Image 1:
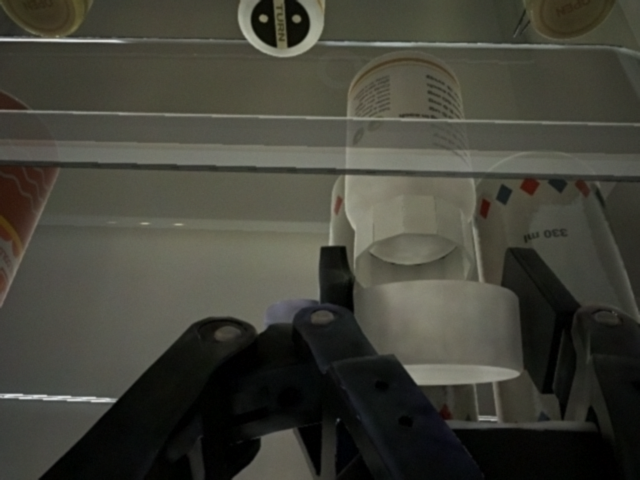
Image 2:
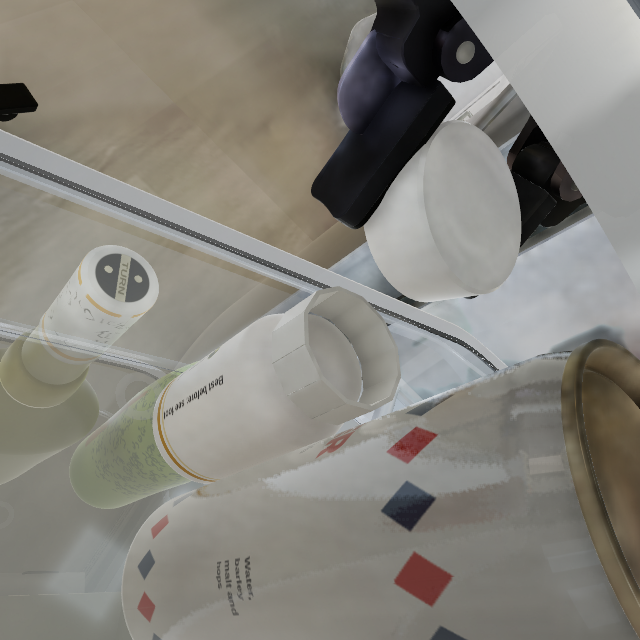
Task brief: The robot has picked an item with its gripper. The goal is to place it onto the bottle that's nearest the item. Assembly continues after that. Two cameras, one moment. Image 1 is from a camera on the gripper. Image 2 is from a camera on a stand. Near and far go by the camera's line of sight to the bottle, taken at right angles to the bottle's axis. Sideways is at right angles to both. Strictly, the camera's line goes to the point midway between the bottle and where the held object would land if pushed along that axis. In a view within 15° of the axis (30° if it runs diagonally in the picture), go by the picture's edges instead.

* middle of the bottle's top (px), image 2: (355, 345)
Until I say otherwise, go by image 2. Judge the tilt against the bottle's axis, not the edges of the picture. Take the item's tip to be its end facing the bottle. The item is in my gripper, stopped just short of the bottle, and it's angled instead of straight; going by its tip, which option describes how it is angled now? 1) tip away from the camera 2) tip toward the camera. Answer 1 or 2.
1
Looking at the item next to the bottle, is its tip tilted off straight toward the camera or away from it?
Its tip is tilted off away from the camera.
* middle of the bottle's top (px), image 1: (413, 270)
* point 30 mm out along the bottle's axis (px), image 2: (437, 302)
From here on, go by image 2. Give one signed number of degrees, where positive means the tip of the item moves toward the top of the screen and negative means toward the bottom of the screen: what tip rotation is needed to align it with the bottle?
-16.0
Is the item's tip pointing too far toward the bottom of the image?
No
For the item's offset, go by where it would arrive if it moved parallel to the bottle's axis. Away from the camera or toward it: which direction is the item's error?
Away from the camera.
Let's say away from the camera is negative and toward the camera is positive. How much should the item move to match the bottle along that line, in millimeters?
+16.5 mm
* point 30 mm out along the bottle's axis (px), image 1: (417, 356)
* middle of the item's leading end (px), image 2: (418, 222)
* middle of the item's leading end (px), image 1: (427, 302)
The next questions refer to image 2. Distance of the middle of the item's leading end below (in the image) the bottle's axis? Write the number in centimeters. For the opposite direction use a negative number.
-2.04
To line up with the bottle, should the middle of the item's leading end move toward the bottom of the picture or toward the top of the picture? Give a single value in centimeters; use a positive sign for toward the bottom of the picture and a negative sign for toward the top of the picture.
2.04
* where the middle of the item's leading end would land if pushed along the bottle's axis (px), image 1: (422, 217)
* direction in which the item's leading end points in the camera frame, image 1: [0.01, -0.95, 0.32]
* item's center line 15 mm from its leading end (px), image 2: (464, 209)
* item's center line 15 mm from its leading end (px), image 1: (430, 361)
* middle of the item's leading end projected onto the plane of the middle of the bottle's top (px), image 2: (349, 269)
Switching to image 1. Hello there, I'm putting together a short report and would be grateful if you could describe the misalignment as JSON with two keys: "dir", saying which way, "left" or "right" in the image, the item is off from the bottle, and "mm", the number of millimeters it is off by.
{"dir": "right", "mm": 3.6}
